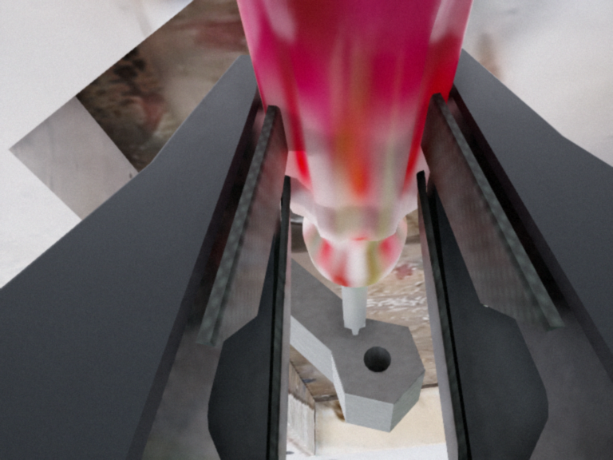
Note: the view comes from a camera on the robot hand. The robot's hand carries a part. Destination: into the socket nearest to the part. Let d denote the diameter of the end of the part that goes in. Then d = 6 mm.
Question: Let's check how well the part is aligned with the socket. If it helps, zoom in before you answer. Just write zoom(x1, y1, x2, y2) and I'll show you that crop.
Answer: zoom(290, 230, 440, 380)
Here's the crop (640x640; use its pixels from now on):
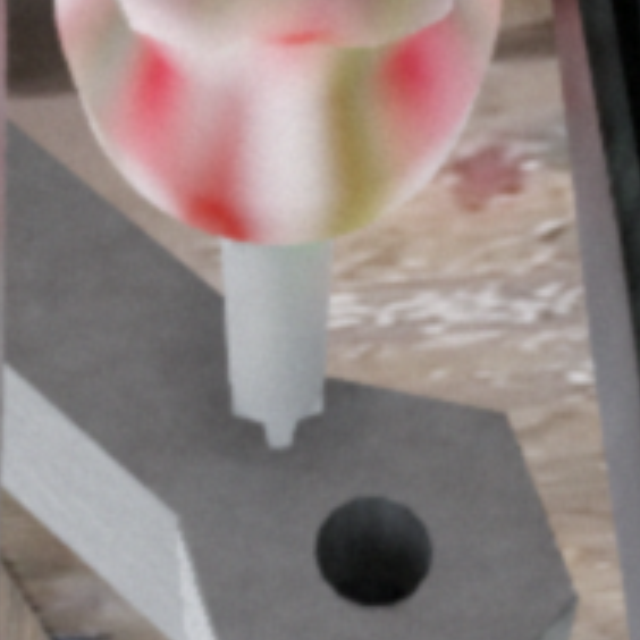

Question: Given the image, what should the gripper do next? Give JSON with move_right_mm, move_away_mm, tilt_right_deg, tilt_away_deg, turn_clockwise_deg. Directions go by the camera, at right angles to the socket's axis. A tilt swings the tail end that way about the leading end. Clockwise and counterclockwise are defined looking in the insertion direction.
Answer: {"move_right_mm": 6.5, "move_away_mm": -8.6, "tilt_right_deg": -1, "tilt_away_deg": 11, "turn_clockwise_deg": 0}

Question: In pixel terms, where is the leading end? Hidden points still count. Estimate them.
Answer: (277, 415)

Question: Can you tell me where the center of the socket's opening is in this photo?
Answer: (373, 551)

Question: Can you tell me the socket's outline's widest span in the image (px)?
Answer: 117 px

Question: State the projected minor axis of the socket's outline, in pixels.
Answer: 108 px

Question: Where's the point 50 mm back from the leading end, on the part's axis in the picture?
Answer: (277, 204)

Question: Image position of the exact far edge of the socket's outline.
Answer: (374, 495)

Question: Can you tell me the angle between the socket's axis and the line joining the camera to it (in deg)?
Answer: 21°

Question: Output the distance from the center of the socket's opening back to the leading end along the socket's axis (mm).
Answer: 1.5 mm

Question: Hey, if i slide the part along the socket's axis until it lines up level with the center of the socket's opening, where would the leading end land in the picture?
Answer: (277, 424)

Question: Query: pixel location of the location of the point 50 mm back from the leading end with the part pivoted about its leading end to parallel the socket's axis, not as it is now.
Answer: (272, 40)

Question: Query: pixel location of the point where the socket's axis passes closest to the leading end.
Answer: (374, 542)

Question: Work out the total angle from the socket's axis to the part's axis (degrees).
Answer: 11°
